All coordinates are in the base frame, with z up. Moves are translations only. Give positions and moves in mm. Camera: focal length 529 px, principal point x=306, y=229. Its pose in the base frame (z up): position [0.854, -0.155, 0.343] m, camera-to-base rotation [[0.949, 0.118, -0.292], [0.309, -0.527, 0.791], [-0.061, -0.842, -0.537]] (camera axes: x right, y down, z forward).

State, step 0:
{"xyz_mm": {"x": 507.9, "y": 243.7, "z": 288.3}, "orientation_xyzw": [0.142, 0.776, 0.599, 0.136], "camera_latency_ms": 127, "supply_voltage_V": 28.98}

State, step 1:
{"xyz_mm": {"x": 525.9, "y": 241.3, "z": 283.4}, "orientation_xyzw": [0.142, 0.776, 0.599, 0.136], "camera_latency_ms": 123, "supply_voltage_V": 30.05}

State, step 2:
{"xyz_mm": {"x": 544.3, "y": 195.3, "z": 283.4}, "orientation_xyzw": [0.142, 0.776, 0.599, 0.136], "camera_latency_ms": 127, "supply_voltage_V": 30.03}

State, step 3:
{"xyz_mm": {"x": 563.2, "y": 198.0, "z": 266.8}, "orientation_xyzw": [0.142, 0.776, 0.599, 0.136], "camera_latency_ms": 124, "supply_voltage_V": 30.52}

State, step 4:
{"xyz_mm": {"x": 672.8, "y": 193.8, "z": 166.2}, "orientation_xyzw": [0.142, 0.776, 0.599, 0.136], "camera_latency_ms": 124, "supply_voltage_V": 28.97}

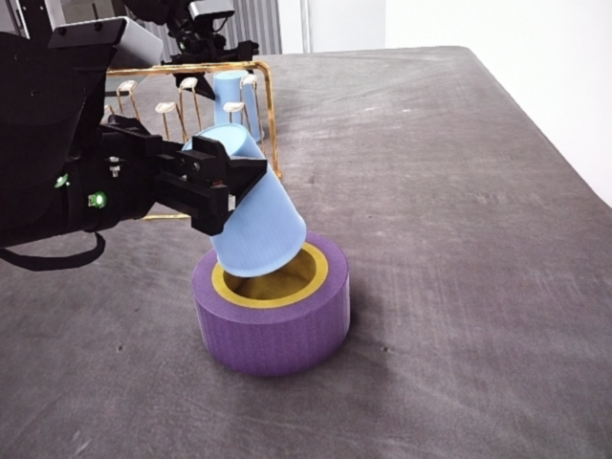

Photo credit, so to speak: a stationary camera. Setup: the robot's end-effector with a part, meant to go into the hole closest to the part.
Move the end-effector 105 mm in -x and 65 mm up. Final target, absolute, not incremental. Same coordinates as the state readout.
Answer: {"x": 567.8, "y": 193.8, "z": 231.2}
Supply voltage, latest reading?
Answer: 28.97 V
